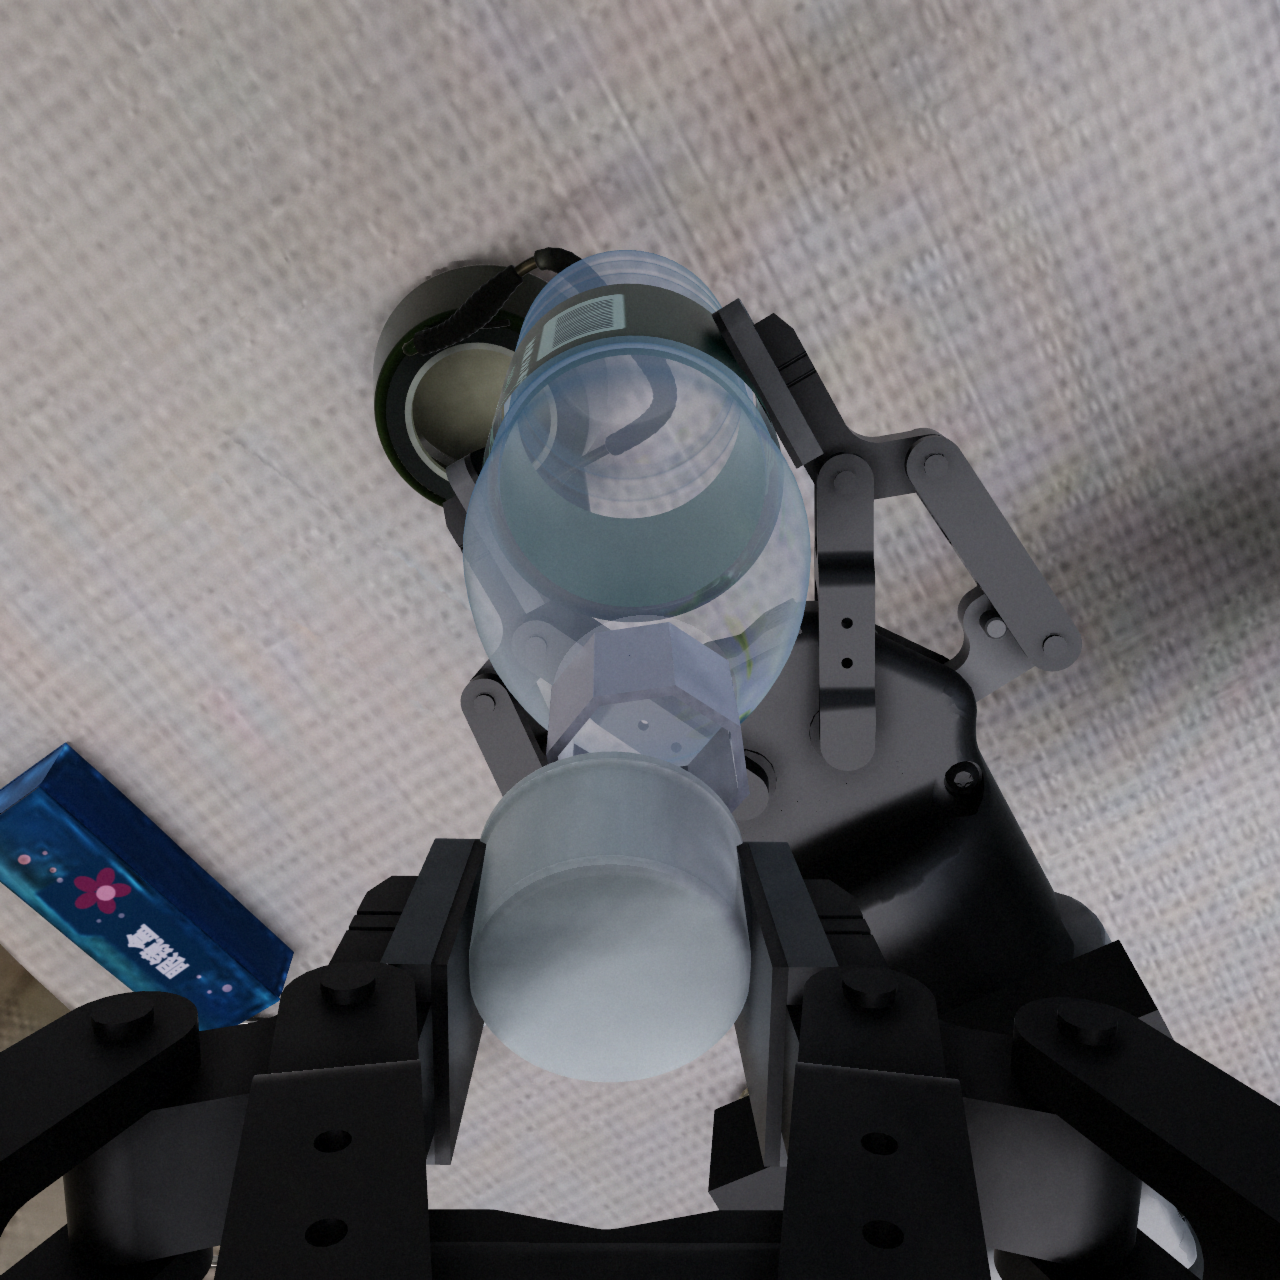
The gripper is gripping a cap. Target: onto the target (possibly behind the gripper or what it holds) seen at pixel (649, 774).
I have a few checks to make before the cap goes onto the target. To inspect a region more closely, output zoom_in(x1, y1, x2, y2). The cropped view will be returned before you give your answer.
zoom_in(410, 610, 930, 1130)
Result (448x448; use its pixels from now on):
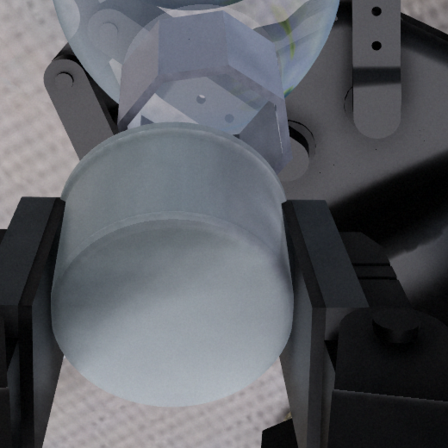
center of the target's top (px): (205, 141)
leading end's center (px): (173, 219)
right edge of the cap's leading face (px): (288, 217)
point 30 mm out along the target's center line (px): (212, 277)
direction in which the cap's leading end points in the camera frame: [-0.01, -0.43, 0.90]
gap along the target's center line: 7.5 mm
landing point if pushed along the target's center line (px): (173, 189)
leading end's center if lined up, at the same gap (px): (207, 171)
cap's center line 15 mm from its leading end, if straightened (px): (173, 289)
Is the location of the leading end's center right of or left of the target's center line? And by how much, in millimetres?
5.1 mm left
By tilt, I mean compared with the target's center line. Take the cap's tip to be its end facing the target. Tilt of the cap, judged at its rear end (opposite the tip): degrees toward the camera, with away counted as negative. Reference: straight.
2°
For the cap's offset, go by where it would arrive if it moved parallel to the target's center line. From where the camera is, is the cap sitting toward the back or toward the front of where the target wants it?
back
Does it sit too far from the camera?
Yes.
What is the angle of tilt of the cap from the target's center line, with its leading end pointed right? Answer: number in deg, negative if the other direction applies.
0
